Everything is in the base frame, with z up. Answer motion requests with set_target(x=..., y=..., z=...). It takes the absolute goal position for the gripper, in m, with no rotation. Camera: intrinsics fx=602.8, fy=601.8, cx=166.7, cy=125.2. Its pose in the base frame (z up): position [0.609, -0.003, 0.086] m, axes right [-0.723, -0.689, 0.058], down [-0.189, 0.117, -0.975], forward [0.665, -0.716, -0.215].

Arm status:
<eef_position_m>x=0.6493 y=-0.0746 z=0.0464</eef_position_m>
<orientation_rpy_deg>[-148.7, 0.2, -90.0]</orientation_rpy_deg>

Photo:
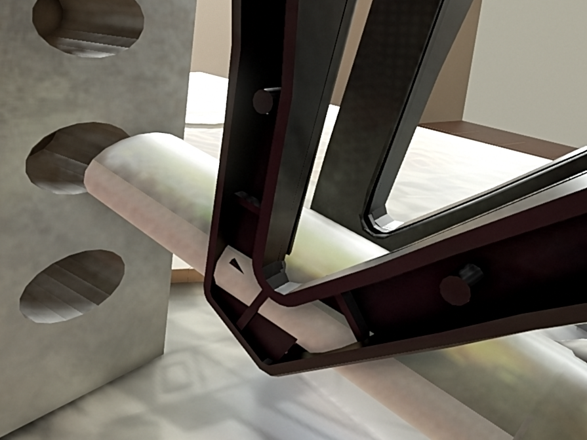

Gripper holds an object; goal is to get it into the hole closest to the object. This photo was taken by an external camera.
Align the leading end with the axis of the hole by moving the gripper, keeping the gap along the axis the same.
set_target(x=0.6493, y=-0.0750, z=0.0440)
